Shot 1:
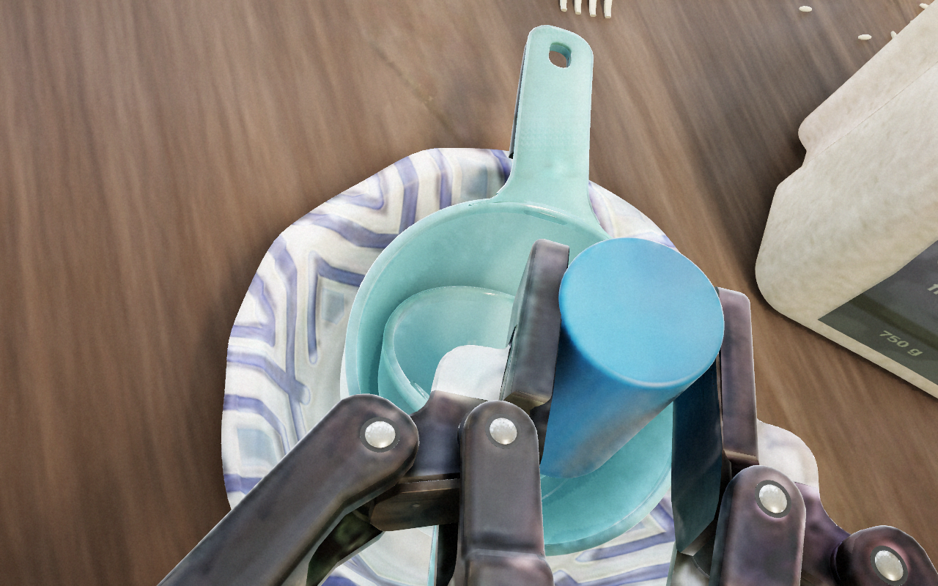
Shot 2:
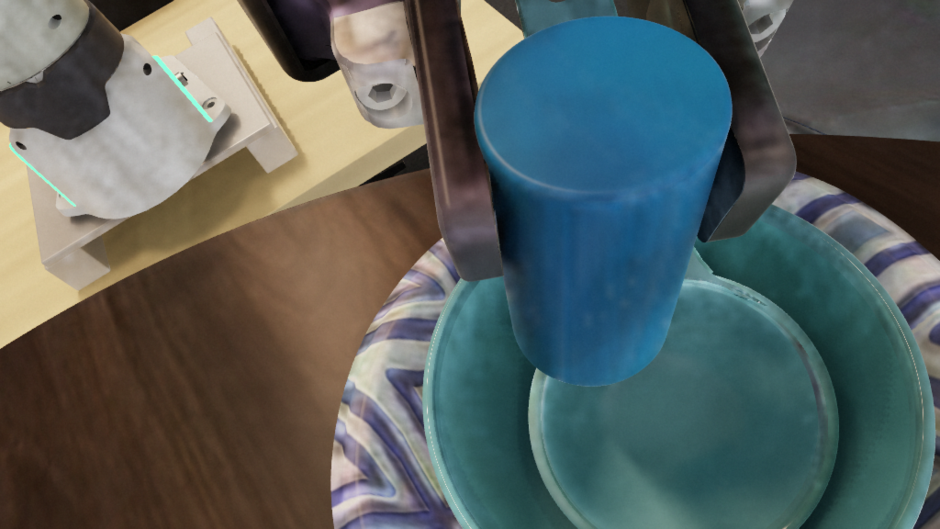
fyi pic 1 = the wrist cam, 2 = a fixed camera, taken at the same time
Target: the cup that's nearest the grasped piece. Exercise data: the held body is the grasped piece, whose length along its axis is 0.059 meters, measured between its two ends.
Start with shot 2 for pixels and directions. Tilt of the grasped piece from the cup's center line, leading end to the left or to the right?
left
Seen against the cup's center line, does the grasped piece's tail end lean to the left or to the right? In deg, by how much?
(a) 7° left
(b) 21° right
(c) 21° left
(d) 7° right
d
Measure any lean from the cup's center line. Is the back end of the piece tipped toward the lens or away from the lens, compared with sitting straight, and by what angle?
Toward the lens, 3°
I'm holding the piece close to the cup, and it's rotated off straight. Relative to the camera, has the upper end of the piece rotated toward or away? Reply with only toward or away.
toward
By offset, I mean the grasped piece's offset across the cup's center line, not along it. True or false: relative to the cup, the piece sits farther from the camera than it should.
True
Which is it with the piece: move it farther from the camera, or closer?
Move it closer to the camera, 12 mm.
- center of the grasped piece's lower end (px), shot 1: (557, 416)
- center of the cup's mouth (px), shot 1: (531, 361)
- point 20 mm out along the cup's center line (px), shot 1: (560, 334)
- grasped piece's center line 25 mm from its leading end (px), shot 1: (588, 378)
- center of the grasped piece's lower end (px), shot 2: (588, 316)
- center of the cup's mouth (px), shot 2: (647, 368)
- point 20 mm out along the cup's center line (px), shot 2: (644, 320)
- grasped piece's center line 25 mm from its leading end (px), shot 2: (590, 249)
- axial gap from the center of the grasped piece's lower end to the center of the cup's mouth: 2 mm
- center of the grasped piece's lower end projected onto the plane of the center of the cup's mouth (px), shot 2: (589, 321)
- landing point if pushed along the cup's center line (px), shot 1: (554, 419)
